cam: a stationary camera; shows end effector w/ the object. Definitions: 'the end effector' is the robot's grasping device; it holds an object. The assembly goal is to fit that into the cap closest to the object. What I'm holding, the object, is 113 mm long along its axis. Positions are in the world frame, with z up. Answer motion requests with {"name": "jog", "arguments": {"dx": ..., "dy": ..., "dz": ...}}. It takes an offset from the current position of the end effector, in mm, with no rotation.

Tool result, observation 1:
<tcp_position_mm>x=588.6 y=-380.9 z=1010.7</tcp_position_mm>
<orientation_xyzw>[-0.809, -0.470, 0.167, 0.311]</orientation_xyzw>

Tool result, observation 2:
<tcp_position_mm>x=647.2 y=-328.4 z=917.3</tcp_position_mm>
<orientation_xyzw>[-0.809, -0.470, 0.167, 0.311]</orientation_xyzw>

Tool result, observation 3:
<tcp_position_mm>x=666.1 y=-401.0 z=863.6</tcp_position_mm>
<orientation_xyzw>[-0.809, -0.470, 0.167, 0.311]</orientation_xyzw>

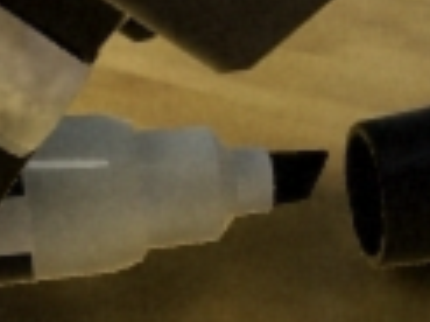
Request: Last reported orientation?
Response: [-0.809, -0.470, 0.167, 0.311]
